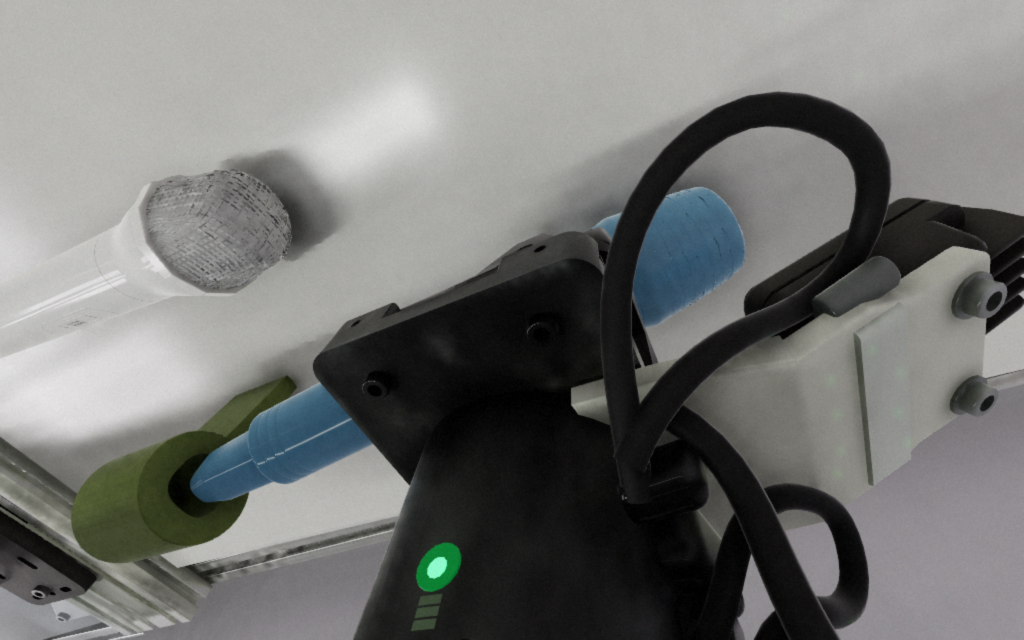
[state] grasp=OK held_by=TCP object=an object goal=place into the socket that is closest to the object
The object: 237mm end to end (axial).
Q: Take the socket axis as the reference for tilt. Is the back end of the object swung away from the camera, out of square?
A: Yes
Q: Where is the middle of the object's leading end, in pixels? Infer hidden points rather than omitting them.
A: (206, 482)
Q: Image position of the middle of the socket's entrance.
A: (201, 484)
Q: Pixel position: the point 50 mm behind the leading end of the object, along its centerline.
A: (306, 433)
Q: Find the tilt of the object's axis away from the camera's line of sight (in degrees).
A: 47°
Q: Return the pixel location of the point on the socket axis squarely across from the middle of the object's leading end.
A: (206, 482)
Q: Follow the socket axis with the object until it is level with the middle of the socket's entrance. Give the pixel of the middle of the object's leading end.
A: (201, 484)
